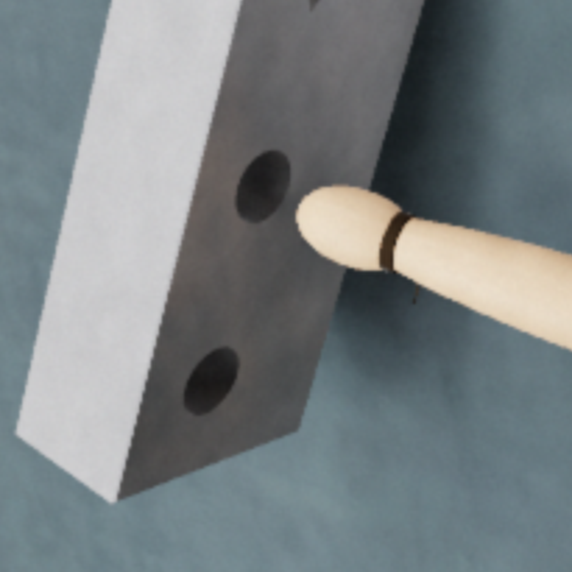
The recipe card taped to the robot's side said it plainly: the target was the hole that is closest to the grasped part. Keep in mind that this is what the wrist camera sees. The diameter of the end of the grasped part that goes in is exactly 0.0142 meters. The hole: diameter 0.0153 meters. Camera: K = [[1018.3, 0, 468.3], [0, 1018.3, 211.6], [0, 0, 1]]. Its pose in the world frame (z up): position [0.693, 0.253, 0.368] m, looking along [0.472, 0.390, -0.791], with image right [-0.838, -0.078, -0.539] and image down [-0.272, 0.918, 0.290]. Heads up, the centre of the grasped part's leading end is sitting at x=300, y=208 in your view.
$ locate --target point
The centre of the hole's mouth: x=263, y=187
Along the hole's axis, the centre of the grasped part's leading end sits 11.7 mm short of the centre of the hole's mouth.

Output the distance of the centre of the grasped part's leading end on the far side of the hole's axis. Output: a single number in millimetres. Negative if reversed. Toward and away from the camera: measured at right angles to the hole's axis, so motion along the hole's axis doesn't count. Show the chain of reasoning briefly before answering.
Leading end at x=300, y=208, hole at x=263, y=187
Gap along the axis ≈ 11.7 mm
Pushed straight in, it lands at x=254, y=186
Its miss has a component of 8.5 px toward the camera
Scale that way ≈ 3.15 px/mm
Offset = 8.5 / 3.15 = 2.7 mm
So: -2.7
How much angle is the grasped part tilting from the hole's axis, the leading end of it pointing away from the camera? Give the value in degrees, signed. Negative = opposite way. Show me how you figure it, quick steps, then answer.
If it were straight, the grasped part would be seen about 56° from end-on
It's seen about 65° from end-on
Its back end leans 65 - 56 = 9° away from the camera, so its leading end points toward the camera
So: -9
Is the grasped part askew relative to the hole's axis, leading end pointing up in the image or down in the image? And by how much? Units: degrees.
Down, 6°
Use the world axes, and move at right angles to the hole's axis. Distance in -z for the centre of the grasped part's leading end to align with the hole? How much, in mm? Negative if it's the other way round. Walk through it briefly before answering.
Move down in the image ≈ -0.7 mm, along [0.09, 0.83, 0.55]
Move away from the camera ≈ 2.7 mm, along [0.06, 0.54, -0.84]
z: -0.7 × 0.55 + 2.7 × -0.84 = -2.7 mm
So: 2.7
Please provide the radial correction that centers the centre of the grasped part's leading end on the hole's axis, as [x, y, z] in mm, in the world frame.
[0.1, 0.9, -2.6]
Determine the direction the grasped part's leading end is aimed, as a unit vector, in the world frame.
[0.98, -0.10, 0.19]
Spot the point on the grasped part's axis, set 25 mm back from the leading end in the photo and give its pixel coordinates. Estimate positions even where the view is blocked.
x=421, y=250
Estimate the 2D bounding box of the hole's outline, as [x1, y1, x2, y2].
[235, 149, 290, 223]
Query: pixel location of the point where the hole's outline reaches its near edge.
x=241, y=176
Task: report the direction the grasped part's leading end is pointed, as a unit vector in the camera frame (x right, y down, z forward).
[-0.91, -0.30, 0.28]
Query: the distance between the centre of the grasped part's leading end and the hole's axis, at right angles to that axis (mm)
2.8 mm
